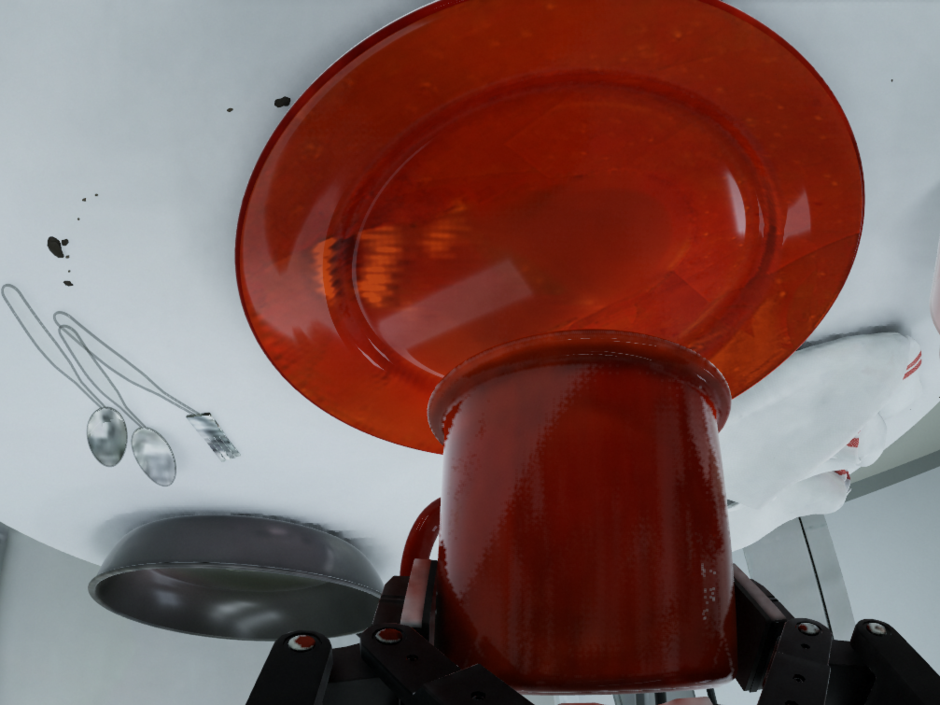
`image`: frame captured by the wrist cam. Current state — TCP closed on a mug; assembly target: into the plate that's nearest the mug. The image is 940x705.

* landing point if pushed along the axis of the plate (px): [542, 265]
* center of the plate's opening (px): [551, 295]
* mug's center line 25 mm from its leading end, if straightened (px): [596, 491]
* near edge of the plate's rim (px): [466, 13]
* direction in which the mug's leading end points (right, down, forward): [0.04, -0.91, 0.41]
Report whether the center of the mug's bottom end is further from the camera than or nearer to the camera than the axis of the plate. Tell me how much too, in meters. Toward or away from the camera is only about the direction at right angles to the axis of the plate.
0.0175 m nearer
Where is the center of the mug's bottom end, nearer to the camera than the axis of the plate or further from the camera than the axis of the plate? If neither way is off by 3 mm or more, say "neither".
nearer
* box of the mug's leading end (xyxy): [428, 325, 729, 473]
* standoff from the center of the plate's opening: 0.0671 m
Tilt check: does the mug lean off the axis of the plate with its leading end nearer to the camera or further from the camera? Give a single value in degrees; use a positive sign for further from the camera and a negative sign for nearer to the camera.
-2
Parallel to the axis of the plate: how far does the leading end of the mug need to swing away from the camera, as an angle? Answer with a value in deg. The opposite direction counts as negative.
+2
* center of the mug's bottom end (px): [579, 416]
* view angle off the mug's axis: 62°
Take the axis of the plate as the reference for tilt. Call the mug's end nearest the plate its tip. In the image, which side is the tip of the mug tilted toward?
Right
